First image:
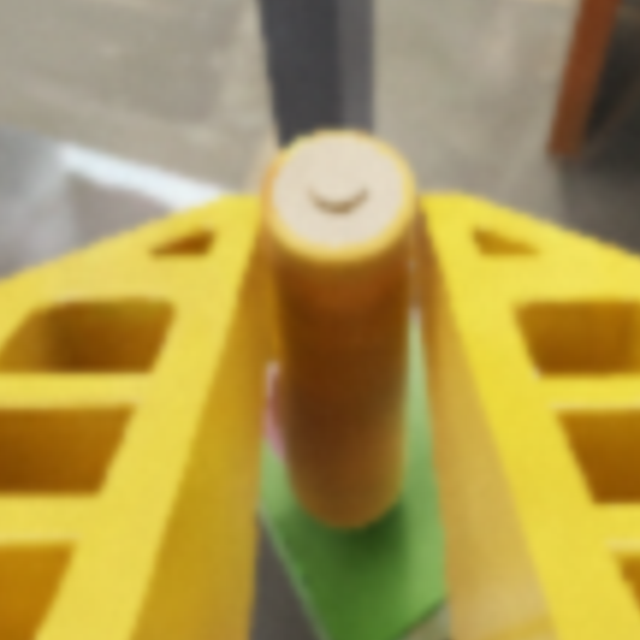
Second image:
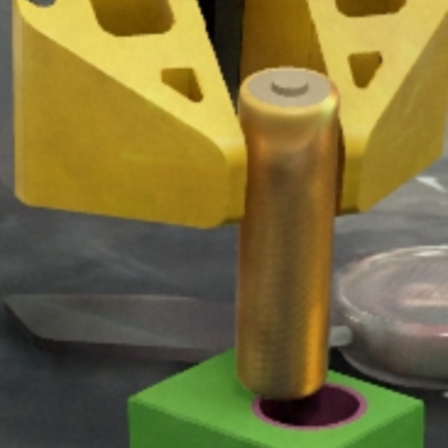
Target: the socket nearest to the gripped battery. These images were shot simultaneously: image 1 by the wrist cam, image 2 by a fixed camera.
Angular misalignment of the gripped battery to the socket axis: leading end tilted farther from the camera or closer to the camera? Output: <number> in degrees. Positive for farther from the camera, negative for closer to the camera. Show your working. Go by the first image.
If it were straight, the gripped battery would be seen about 15° from end-on
It's seen about 25° from end-on
Its top leans 25 - 15 = 10° farther from the camera, so its leading end points closer to the camera
=> -10
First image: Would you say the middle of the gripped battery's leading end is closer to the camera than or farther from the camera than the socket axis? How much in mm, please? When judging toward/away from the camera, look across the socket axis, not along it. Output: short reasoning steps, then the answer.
The first image: leading end at (345, 463), socket at (329, 399)
The second image: leading end at (281, 376), socket at (309, 405)
Let g be the gap along the axis, d the offset away from the first image's camera, and s the offset to the right in the first image
s ≈ 1.2 mm
In the first image it looks -6.6 mm out along the axis: 0.31 g + 0.95 d - 0.01 s = -6.6
In the second image it looks 4.5 mm out along the axis: 0.91 g - 0.39 d - 0.17 s = 4.5
Solving: g = 1.9 mm, d = -7.6 mm
=> closer, 7.6 mm
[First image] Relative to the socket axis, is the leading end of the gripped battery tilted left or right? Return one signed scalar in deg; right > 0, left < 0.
-2
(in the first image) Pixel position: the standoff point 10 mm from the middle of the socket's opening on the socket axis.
(326, 370)
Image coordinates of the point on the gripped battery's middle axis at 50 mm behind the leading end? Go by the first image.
(337, 181)
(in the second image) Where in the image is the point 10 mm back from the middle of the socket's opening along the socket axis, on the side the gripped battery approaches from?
(308, 344)
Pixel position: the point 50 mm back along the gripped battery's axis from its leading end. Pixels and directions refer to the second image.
(290, 82)
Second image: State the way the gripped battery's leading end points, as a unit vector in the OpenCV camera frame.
[-0.05, 0.80, 0.60]
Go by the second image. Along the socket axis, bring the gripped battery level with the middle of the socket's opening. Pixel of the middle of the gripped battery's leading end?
(281, 387)
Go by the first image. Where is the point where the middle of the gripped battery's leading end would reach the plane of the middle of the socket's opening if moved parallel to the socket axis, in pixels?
(346, 468)
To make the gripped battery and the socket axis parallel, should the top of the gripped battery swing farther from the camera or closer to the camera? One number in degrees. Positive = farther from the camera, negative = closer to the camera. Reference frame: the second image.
10
